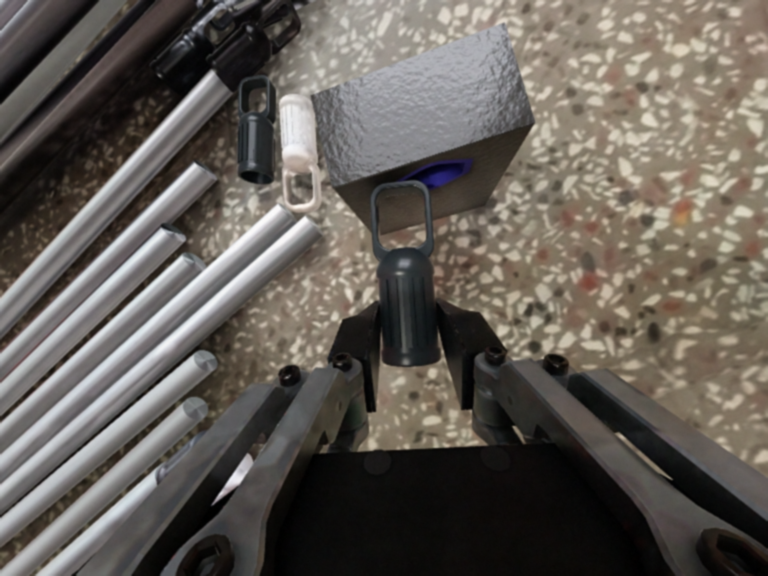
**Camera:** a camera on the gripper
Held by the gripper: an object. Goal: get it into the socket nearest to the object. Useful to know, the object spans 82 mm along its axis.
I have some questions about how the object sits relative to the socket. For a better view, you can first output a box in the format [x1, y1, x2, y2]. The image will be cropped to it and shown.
[230, 20, 550, 340]
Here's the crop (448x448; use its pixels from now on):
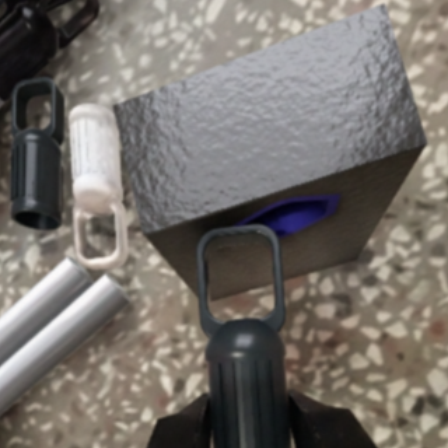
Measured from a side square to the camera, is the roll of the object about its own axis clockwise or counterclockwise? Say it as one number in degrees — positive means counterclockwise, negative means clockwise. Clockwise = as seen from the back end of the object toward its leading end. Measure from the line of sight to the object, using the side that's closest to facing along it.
+1.8
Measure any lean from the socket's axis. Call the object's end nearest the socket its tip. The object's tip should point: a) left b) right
a
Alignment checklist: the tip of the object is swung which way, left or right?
right
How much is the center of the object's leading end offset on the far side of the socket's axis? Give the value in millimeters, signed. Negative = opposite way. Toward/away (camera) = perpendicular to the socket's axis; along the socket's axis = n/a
-9.7
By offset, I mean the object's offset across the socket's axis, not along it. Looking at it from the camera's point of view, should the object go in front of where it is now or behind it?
behind
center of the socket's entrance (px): (282, 221)
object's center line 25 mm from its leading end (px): (241, 304)
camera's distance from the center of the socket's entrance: 14.9 cm
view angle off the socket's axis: 67.0 deg
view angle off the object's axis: 67.5 deg
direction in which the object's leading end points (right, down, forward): [-0.07, -1.00, 0.04]
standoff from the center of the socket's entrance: 2.5 mm
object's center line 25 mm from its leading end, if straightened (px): (254, 301)
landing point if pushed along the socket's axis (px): (234, 224)
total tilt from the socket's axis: 10.1 deg
